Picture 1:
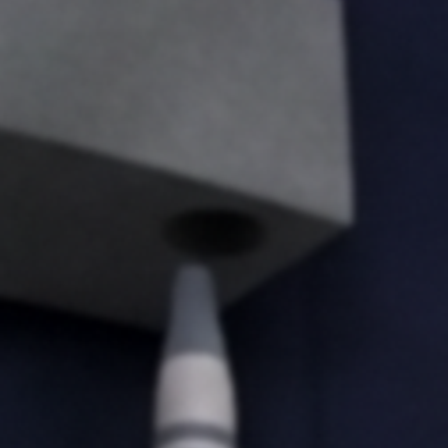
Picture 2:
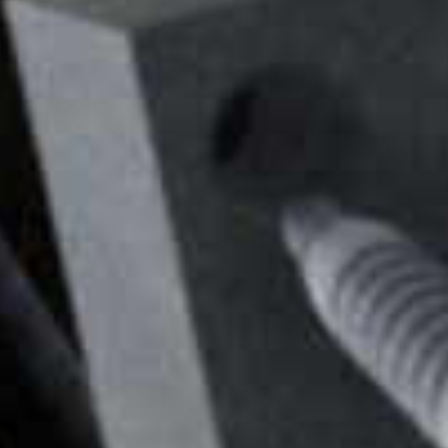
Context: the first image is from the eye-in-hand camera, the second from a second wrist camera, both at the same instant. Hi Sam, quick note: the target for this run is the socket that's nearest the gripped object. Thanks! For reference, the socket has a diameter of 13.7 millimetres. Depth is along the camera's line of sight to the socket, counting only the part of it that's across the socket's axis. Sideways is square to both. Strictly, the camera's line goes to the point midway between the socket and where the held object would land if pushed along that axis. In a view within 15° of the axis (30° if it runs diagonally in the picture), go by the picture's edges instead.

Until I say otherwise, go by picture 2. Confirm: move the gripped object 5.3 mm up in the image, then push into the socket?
No. Swing the gripped object's rear end 7° up in the image and 4° away from the camera, pivoting on its leading end. Then make that move, and slide it straight in.
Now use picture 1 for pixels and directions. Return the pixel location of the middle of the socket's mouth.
(214, 233)
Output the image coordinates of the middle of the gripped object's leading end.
(193, 270)
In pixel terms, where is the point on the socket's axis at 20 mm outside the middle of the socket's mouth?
(215, 376)
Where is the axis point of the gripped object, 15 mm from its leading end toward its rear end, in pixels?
(194, 373)
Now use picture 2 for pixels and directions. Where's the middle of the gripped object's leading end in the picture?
(304, 220)
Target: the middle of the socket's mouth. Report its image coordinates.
(289, 143)
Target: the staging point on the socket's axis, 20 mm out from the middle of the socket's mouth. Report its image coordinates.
(382, 177)
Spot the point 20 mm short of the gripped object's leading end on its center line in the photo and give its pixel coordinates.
(373, 286)
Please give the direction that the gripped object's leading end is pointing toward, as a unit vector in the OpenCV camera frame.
[-0.27, -0.12, 0.95]
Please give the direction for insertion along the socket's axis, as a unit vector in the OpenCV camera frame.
[-0.38, -0.03, 0.93]
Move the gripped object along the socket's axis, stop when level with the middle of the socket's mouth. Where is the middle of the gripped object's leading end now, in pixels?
(271, 206)
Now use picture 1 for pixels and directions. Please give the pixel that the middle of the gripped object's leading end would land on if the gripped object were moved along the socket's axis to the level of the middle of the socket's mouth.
(193, 216)
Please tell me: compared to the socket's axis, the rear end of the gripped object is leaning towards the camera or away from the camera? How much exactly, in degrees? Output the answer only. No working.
8° towards
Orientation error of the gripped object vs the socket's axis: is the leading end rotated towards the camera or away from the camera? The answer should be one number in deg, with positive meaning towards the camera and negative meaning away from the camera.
-8
